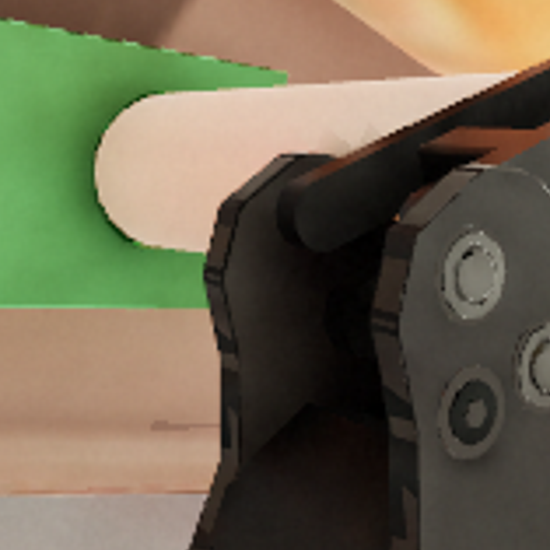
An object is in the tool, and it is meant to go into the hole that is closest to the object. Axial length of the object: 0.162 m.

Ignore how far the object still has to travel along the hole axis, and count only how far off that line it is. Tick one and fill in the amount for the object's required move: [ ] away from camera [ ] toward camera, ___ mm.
Away from camera, 3.0 mm
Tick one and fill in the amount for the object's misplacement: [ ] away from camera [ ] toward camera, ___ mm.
Toward camera, 3.0 mm
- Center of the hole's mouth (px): x=165, y=169
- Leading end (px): x=160, y=169
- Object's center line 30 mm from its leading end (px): x=242, y=172
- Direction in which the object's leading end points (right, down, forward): [-0.63, 0.05, 0.77]
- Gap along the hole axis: 2.5 mm
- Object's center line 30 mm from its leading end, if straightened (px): x=241, y=180
